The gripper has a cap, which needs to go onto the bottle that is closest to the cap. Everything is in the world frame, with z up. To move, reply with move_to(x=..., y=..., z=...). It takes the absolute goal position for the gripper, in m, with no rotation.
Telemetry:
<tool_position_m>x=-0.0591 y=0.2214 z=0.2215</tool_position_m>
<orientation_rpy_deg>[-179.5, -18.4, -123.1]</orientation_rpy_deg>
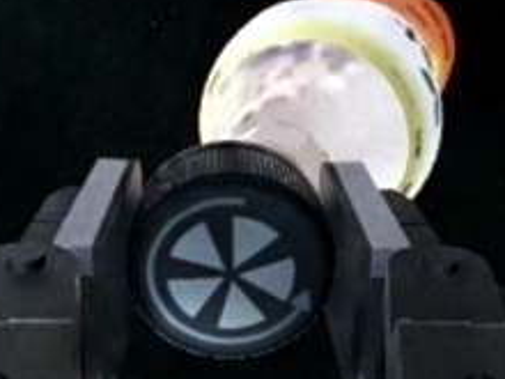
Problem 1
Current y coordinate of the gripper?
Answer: 0.2214
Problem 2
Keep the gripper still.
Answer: move_to(x=-0.0591, y=0.2214, z=0.2215)
